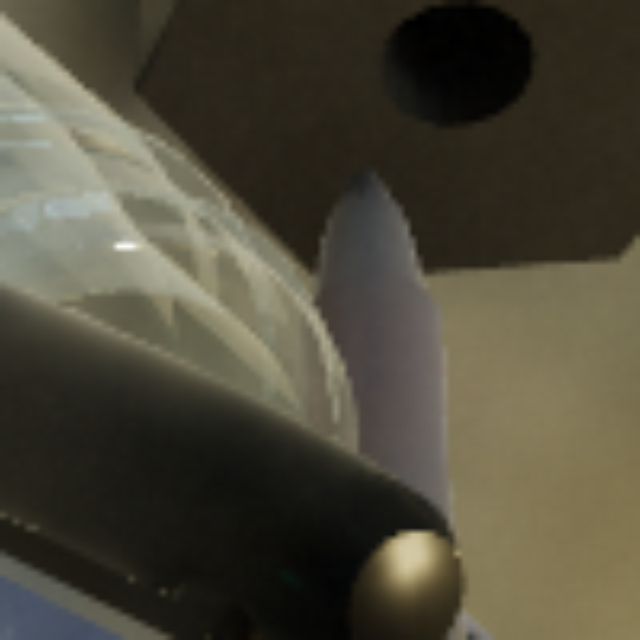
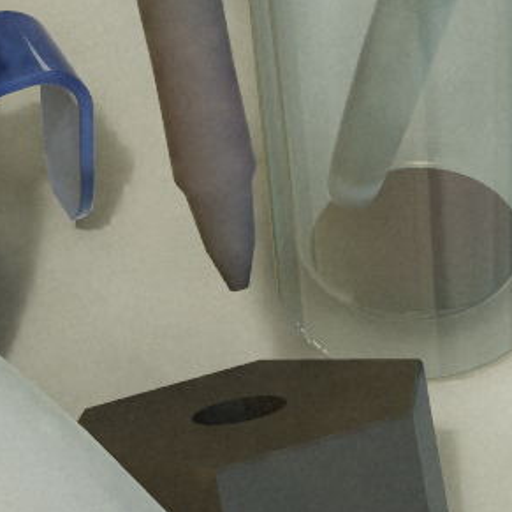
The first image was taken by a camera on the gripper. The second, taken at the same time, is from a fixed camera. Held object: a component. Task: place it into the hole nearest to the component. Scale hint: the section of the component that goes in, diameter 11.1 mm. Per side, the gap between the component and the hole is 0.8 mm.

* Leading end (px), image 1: [363, 181]
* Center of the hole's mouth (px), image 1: [456, 65]
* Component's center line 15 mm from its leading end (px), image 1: [370, 320]
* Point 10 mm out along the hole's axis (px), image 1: [455, 150]
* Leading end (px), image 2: [239, 288]
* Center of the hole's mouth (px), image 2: [239, 410]
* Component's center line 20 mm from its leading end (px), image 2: [208, 143]
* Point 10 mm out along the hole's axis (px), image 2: [225, 337]
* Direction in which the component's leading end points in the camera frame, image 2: [0.20, 0.94, 0.27]
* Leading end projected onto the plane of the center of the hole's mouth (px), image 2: [258, 393]
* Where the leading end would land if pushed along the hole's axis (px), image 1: [367, 55]

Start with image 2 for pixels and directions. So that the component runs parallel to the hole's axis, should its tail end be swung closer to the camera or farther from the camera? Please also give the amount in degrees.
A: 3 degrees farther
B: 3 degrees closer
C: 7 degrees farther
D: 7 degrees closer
A

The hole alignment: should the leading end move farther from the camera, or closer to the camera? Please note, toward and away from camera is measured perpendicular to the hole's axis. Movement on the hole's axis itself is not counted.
Closer

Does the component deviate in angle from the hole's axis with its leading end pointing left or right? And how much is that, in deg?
1 degree right

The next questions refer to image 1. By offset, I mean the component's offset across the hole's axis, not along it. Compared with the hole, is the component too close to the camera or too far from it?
Too close
